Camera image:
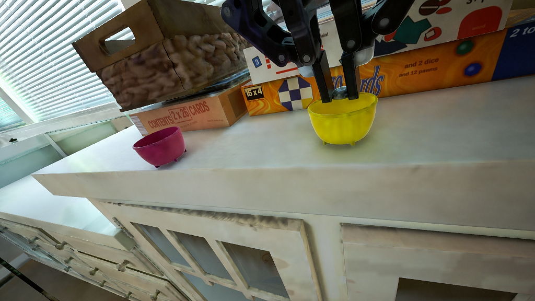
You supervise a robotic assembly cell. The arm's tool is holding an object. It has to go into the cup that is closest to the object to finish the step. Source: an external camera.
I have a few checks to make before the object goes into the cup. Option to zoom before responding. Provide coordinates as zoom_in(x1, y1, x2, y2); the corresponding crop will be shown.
zoom_in(280, 20, 410, 150)
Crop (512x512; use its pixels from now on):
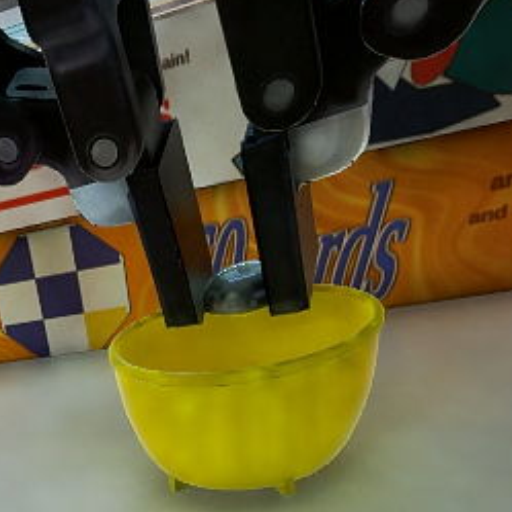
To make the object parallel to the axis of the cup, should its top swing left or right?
Right
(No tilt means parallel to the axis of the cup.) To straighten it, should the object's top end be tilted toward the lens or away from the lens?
Away from the lens, 6 degrees.
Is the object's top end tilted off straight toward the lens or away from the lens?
Toward the lens, 6 degrees.
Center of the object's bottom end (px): [246, 303]
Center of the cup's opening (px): [236, 325]
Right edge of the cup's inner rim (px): [371, 305]
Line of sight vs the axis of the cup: 71 degrees
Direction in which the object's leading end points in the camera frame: [0.36, 0.77, 0.52]
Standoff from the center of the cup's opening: 5 mm
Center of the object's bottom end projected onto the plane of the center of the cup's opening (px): [247, 324]
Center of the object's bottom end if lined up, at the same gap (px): [234, 304]
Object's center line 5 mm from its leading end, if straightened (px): [244, 281]
